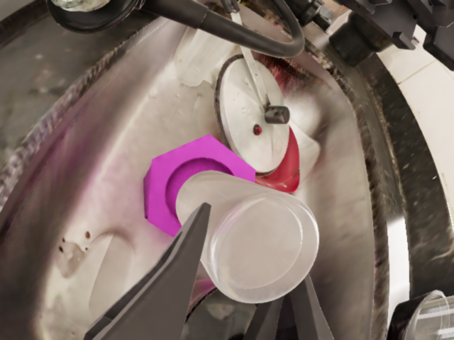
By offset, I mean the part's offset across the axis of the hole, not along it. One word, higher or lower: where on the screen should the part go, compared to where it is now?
higher
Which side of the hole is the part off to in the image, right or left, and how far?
Right, 7 mm
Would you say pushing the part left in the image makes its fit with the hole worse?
No
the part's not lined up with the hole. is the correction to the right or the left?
to the left
